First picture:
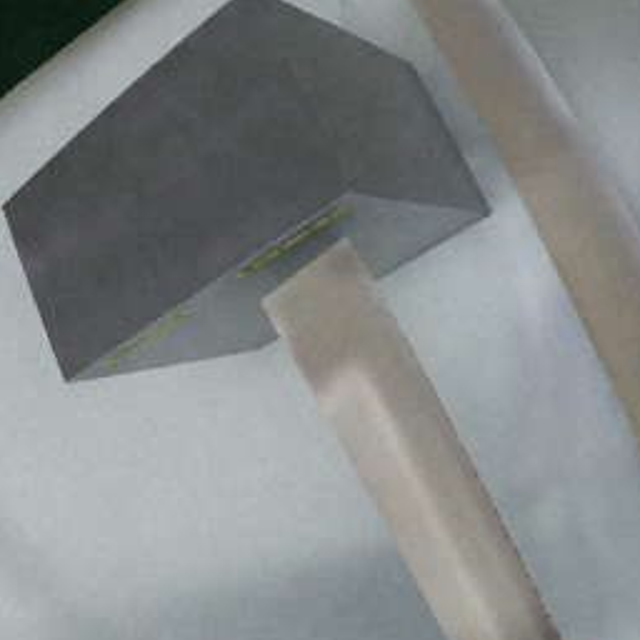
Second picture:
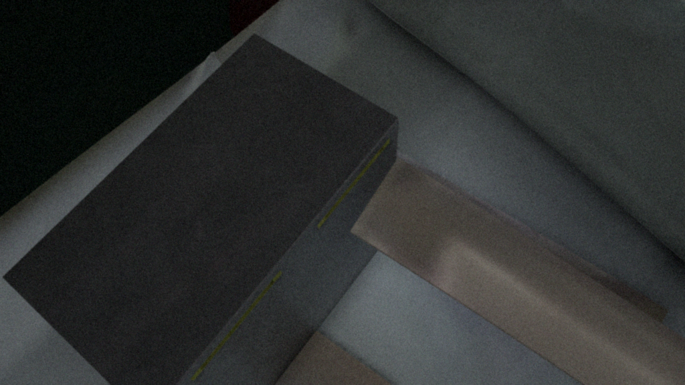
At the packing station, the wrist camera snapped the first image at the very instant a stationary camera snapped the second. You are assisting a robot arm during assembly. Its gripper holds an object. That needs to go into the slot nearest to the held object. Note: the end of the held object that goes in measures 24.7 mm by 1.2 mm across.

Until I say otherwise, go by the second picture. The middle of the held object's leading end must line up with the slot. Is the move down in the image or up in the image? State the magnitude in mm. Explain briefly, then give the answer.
Leading end at (372, 192), slot at (355, 182)
Gap along the axis ≈ 5.6 mm
Pushed straight in, it lands at (355, 181)
Its miss has a component of 0.8 px up in the image
Scale that way ≈ 3.76 px/mm
Offset = 0.8 / 3.76 = 0.2 mm
Answer: 0.2 mm down
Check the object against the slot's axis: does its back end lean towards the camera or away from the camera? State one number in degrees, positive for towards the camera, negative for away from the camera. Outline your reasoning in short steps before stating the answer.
Leading end at (372, 192)
50 mm back along its center line: (547, 300)
If it were straight, that would be at (547, 306)
The difference has a component of 2.5 px away from the camera
At about 0.58 px/mm, that's 2.5 / 0.58 = 4.3 mm
Its back end leans asin(4.3 / 50) = 5° that way, so its leading end points towards the camera
Answer: -5
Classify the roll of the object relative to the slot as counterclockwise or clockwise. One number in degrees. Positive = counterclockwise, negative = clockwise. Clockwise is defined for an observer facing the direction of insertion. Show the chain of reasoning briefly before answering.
Across its leading end, its midline runs from (346, 229) to (397, 158)
Matched to the slot, that would run from (346, 229) to (397, 157)
So it's rolled about 2° clockwise
Answer: -2
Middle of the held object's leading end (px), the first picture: (301, 266)
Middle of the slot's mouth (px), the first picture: (289, 243)
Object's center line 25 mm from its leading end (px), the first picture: (361, 371)
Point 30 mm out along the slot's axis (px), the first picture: (349, 373)
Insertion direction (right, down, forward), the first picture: [-0.41, -0.89, 0.17]
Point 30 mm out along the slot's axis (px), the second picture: (452, 245)
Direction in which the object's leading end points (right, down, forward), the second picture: [-0.82, -0.52, 0.22]
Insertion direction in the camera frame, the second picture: [-0.79, -0.53, 0.30]
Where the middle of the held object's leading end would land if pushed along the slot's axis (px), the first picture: (290, 243)
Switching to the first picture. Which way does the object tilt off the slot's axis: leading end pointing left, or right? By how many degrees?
5° left
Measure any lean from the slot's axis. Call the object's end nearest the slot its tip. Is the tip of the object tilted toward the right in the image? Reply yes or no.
no
